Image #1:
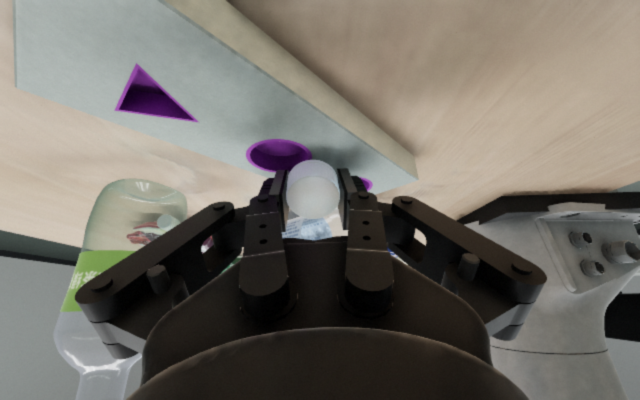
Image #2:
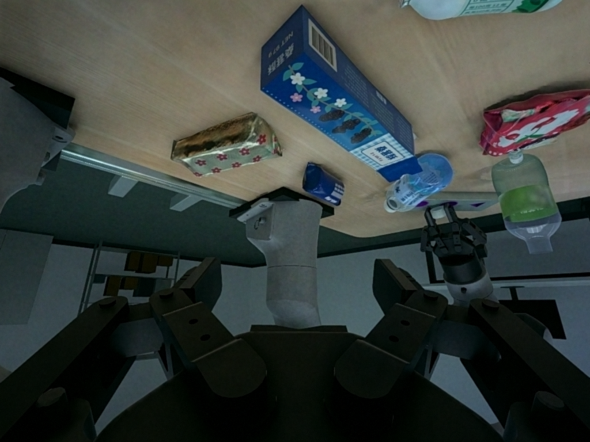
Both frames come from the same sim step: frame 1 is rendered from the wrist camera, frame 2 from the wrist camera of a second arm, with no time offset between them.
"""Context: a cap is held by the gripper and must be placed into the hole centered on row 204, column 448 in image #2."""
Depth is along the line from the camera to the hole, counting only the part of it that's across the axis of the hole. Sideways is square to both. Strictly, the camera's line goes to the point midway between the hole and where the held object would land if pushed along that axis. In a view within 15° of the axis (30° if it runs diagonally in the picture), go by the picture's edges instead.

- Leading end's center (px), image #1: (312, 182)
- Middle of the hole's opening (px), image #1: (279, 157)
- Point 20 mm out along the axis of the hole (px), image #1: (279, 190)
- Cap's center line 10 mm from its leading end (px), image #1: (313, 191)
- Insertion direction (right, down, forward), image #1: [-0.04, -0.93, 0.36]
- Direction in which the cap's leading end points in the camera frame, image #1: [-0.04, -0.57, 0.82]
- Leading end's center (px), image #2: (437, 208)
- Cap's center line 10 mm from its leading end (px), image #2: (439, 212)
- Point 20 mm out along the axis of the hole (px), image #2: (450, 213)
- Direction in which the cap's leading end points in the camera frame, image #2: [-0.40, -0.91, -0.12]
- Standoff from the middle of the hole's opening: 8.8 mm
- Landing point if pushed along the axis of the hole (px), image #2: (437, 204)
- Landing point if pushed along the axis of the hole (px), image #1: (312, 169)
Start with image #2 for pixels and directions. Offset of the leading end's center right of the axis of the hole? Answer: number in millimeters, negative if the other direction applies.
-21.4
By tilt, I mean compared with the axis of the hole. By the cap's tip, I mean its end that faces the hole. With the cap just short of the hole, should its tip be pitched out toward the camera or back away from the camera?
Back away from the camera
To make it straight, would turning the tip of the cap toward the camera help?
No
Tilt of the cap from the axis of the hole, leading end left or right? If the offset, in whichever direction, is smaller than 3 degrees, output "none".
Left
